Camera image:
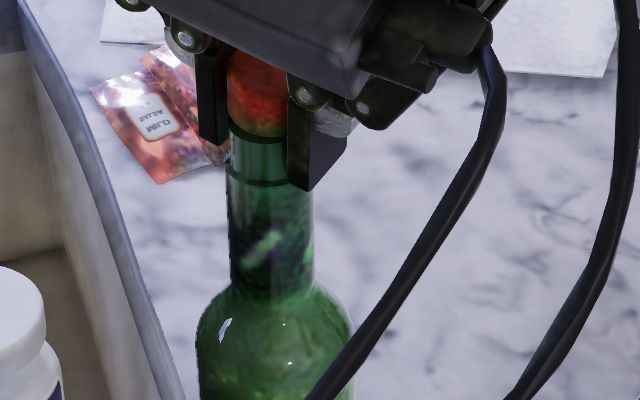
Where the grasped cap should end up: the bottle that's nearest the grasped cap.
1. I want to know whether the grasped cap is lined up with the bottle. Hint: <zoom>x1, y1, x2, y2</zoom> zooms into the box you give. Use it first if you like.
<zoom>170, 20, 350, 200</zoom>
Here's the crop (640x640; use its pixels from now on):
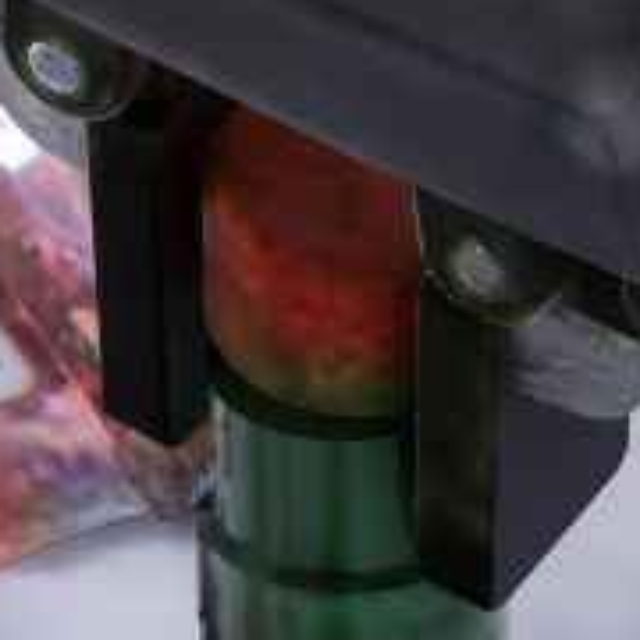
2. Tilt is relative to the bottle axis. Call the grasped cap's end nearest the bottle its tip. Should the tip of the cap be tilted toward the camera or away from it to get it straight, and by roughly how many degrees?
Toward the camera, 11.7°
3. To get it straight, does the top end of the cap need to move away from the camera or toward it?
Away
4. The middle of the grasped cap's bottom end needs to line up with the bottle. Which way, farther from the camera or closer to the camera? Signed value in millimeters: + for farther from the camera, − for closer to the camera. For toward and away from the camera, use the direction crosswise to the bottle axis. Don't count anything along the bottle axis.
-2
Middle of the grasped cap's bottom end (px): (366, 300)
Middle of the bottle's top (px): (346, 357)
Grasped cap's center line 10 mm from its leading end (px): (366, 212)
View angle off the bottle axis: 54.8 deg
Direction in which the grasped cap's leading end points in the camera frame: [-0.01, 0.66, 0.75]
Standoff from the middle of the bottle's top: 4 mm
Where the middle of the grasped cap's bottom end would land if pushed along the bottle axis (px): (367, 341)
